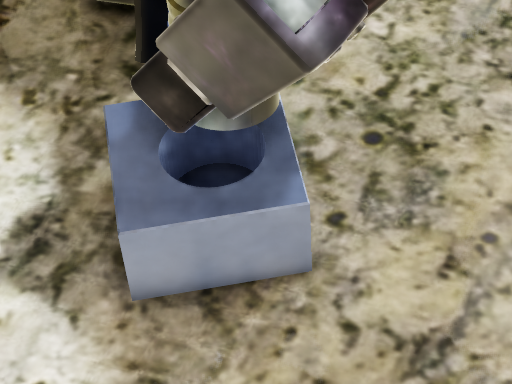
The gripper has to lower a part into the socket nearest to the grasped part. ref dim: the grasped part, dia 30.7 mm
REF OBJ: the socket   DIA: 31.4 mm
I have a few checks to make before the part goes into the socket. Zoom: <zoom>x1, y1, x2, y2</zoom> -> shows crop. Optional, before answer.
<zoom>110, 10, 340, 240</zoom>
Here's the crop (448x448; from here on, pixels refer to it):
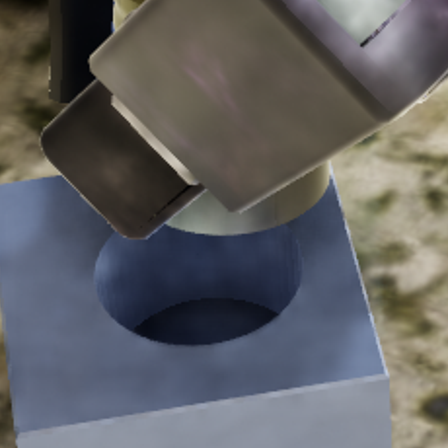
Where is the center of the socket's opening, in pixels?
(198, 268)
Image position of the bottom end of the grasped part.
(227, 173)
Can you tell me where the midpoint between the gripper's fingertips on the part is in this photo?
(151, 126)
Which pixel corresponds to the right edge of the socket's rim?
(303, 257)
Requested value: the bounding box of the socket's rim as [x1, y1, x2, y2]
[94, 196, 303, 345]
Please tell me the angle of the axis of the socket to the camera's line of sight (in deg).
45
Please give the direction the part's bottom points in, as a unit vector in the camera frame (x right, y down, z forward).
[0.02, 0.77, 0.64]
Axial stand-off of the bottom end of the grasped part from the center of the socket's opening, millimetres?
7.7 mm
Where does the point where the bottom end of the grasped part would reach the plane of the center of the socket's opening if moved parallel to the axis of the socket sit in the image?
(231, 211)
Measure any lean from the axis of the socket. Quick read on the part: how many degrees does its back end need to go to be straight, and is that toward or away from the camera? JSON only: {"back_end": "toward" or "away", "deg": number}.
{"back_end": "toward", "deg": 7}
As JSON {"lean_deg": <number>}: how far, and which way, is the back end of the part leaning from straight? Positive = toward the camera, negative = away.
{"lean_deg": -7}
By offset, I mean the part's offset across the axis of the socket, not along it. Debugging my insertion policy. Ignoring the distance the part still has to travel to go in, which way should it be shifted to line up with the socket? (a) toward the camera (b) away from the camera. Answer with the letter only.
a
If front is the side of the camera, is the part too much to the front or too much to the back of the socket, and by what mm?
Too much to the back, 11.7 mm.
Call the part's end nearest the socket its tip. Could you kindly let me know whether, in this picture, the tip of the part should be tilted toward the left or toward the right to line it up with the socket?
The tip should be tilted toward the right.
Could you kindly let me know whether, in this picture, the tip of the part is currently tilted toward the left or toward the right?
The tip is tilted toward the left.
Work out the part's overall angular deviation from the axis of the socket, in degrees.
8
